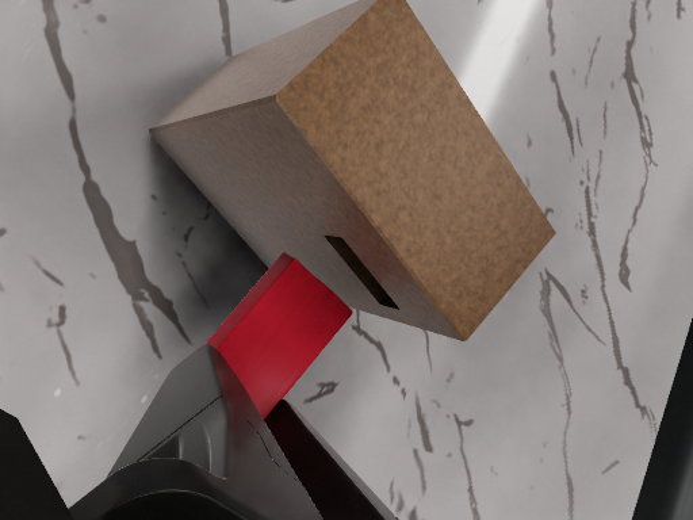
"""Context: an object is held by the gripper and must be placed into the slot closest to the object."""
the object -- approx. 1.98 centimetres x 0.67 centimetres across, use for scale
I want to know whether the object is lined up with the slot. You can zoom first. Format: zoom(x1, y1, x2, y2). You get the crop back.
zoom(210, 220, 450, 460)
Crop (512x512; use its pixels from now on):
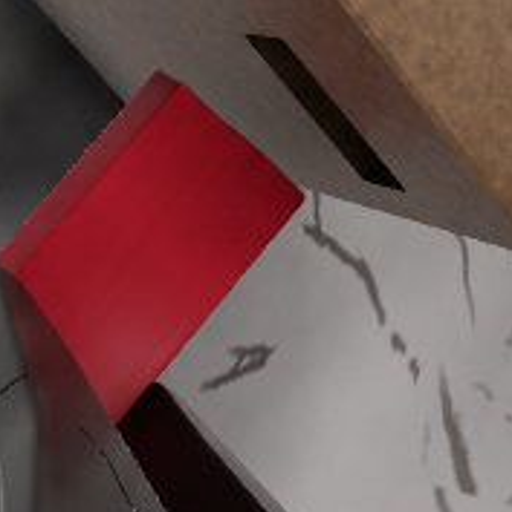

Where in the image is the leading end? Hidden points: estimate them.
(235, 131)

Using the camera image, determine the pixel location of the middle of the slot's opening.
(325, 113)

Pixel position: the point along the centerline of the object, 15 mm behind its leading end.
(139, 245)

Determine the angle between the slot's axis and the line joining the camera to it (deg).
73

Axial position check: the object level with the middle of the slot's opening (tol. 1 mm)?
no

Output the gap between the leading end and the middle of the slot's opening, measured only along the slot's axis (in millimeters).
6.5

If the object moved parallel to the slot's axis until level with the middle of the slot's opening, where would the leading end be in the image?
(277, 87)

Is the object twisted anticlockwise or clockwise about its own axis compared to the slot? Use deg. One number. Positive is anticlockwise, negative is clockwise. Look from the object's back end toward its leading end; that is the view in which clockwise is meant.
-4

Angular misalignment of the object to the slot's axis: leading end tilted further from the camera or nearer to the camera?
nearer

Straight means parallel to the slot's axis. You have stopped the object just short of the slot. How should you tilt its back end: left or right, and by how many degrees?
Left, 3°

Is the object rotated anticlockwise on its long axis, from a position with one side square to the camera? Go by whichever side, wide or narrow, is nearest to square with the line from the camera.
no

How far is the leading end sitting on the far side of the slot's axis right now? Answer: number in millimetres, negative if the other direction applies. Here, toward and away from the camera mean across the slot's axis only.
4.7

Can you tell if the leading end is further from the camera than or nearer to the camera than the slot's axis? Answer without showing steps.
further
